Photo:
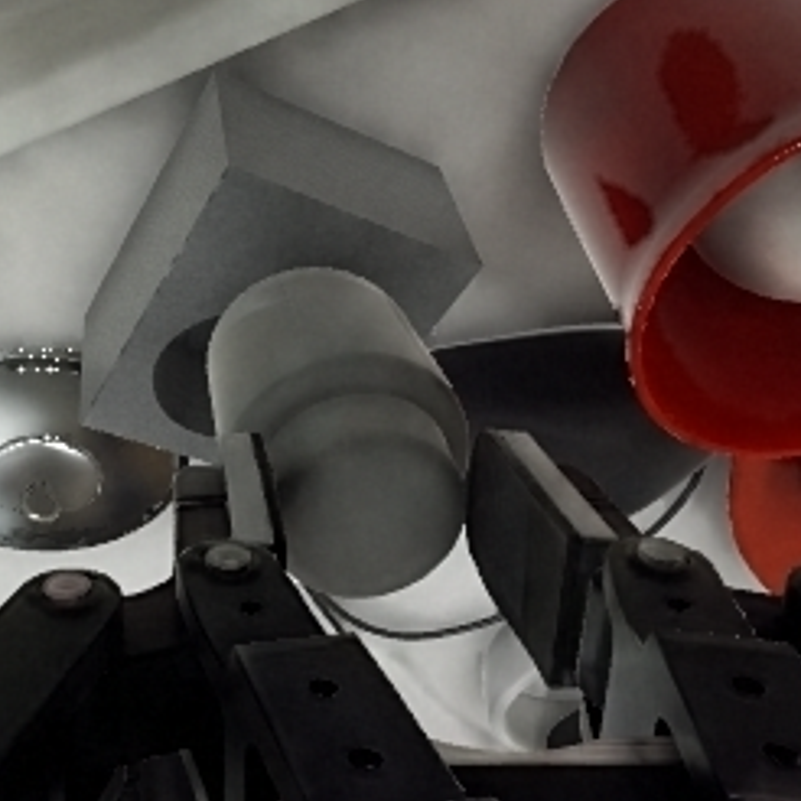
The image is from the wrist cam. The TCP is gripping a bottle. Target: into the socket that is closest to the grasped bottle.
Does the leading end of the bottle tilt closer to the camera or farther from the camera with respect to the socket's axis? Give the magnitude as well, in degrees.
farther, 21.2°

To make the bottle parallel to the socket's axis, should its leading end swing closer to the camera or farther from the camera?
closer

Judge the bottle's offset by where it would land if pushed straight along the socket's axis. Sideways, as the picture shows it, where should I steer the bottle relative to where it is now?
Further left

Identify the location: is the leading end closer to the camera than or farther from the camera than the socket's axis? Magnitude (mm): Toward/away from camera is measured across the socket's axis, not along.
closer, 22.5 mm

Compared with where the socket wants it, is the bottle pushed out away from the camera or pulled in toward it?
Pulled in

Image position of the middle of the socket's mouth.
(243, 378)

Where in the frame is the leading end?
(307, 356)

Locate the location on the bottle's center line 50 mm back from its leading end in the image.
(347, 455)

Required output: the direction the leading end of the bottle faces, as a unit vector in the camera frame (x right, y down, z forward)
[-0.01, -0.33, 0.94]

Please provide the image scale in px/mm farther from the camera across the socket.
3.0

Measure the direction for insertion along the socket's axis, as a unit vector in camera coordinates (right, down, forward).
[-0.04, -0.65, 0.76]

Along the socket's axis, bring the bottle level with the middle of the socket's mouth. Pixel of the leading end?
(295, 297)
